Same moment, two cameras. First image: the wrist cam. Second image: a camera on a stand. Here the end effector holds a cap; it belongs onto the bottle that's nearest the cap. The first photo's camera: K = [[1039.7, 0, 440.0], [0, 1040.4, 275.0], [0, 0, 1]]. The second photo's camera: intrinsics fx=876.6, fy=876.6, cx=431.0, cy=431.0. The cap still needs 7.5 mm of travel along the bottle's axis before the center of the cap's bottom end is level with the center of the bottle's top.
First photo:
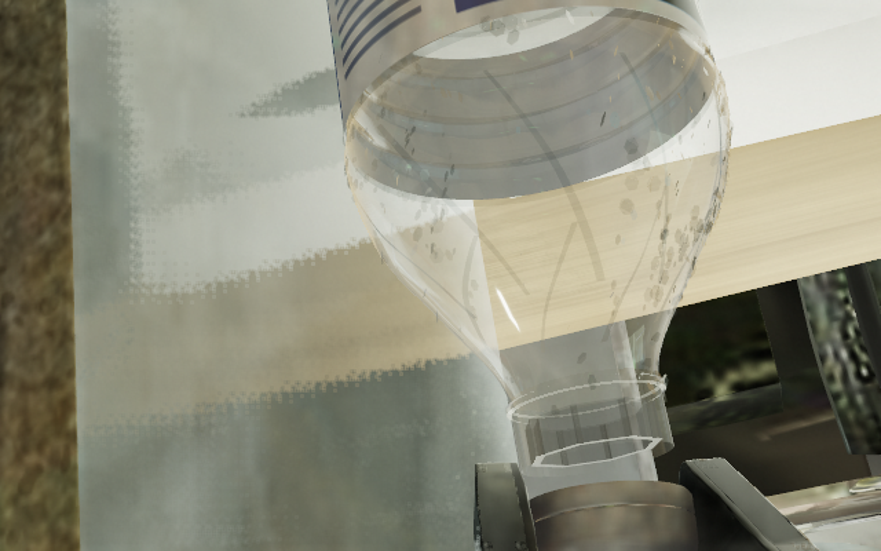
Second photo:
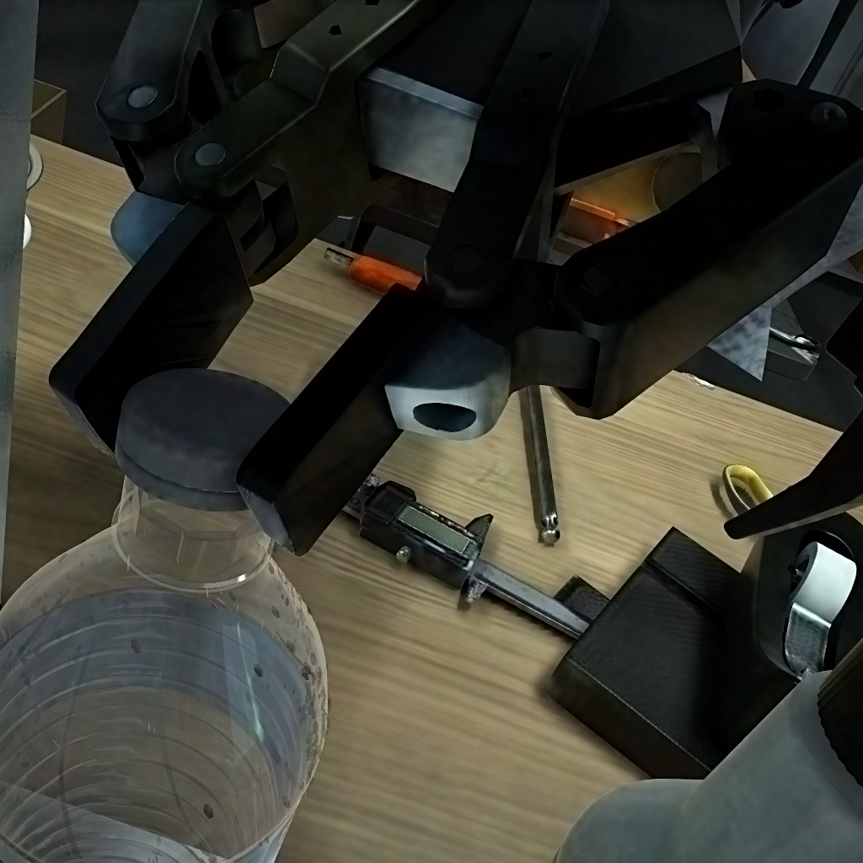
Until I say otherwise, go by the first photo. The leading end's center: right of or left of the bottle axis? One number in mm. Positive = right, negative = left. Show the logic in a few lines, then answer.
Leading end at (605, 501), bottle at (595, 452)
Gap along the axis ≈ 7.5 mm
Pushed straight on, it lands at (595, 454)
Its miss has a component of 0.3 px left
Scale that way ≈ 6.39 px/mm
Offset = 0.3 / 6.39 = 0.0 mm
Final answer: 0.0
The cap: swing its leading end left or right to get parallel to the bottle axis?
left
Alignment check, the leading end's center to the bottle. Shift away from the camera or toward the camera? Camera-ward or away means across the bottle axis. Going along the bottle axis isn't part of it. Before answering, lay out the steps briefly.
The first photo: leading end at (605, 501), bottle at (595, 452)
The second photo: leading end at (207, 461), bottle at (203, 492)
Let g be the gap along the axis, d the offset away from the first photo's camera, and s the offset to the right in the first photo
s ≈ -0.1 mm
In the first photo it looks 7.6 mm out along the axis: 0.99 g + 0.17 d = 7.6
In the second photo it looks 4.7 mm out along the axis: 0.75 g - 0.62 d - 0.22 s = 4.7
Solving: g = 7.4 mm, d = 1.4 mm
Final answer: toward
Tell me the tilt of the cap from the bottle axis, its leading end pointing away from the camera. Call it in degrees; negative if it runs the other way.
6
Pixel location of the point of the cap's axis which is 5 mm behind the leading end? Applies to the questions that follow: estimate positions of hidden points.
(609, 534)
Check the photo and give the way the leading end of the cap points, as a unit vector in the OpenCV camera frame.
[-0.06, -0.90, 0.43]
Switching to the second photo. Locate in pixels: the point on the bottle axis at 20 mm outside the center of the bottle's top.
(227, 390)
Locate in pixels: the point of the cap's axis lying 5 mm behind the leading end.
(212, 433)
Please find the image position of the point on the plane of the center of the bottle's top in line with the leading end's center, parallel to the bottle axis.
(198, 497)
